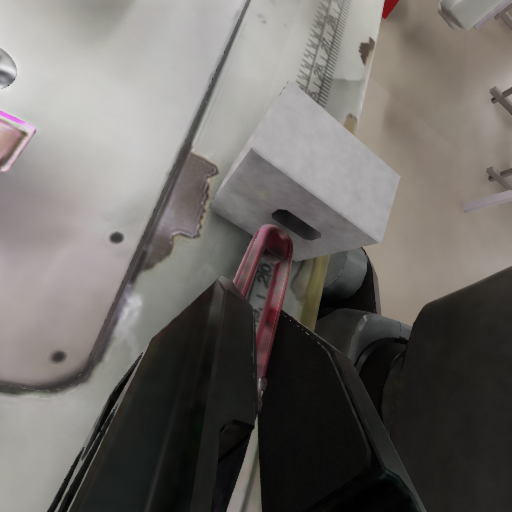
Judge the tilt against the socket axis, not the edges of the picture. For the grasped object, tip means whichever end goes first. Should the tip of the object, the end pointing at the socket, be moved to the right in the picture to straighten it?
Yes
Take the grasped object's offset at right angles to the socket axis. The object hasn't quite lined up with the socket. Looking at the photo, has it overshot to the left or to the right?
It has overshot to the left.
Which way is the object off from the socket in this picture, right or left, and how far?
Left, 6.4 mm
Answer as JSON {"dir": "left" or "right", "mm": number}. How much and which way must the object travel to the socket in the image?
{"dir": "right", "mm": 6.4}
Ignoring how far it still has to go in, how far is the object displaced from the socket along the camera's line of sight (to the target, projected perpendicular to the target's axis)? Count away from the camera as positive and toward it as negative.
+5.0 mm
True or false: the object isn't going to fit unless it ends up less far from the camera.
True
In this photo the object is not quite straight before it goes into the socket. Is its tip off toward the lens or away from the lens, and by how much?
Away from the lens, 23°
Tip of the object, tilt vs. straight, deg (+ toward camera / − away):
-23°
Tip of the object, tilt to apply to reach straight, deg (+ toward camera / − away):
23°
